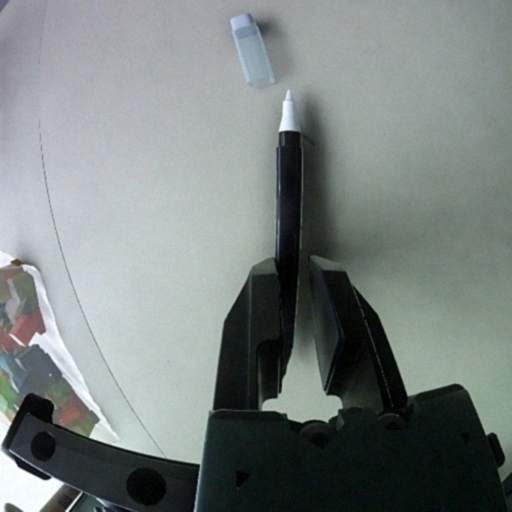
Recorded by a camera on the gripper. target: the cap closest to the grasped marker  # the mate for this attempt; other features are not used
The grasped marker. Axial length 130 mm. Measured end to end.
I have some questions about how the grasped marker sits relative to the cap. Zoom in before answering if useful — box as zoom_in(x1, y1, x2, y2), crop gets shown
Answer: zoom_in(210, 40, 350, 180)
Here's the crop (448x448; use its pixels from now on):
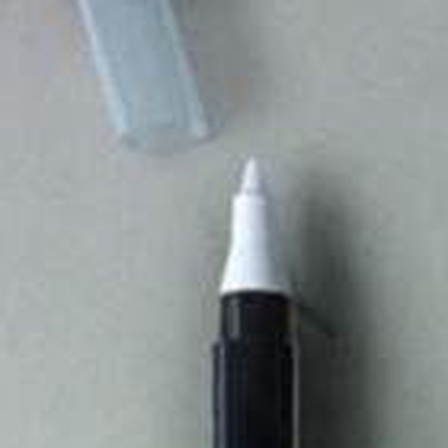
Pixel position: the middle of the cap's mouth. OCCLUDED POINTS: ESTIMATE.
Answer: (164,136)
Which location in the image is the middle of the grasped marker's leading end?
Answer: (254,158)
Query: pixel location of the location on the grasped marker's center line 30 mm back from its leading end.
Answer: (255,401)
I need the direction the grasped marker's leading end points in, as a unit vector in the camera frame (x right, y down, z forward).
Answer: [0.00, -0.96, -0.29]
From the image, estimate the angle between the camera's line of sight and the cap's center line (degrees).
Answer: 68°
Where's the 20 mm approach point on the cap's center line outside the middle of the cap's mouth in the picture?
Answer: (204,282)
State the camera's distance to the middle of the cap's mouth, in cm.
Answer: 11.0 cm
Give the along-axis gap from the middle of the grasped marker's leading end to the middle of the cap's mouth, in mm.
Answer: 6.5 mm
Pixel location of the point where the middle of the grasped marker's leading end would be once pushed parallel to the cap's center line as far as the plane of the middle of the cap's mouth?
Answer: (240,111)
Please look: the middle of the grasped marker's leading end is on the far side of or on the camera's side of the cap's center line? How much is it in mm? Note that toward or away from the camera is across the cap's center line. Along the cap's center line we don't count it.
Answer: camera's side, 2.3 mm
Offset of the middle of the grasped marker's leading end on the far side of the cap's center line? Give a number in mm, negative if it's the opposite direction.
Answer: -2.3
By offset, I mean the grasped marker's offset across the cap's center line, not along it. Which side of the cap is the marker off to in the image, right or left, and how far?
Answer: Right, 9.6 mm
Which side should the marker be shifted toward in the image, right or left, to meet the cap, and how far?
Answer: Left, 9.6 mm
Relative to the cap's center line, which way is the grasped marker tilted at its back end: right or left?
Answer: left
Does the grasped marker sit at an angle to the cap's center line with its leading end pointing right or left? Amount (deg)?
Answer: right, 14°
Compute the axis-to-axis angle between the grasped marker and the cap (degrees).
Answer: 14°
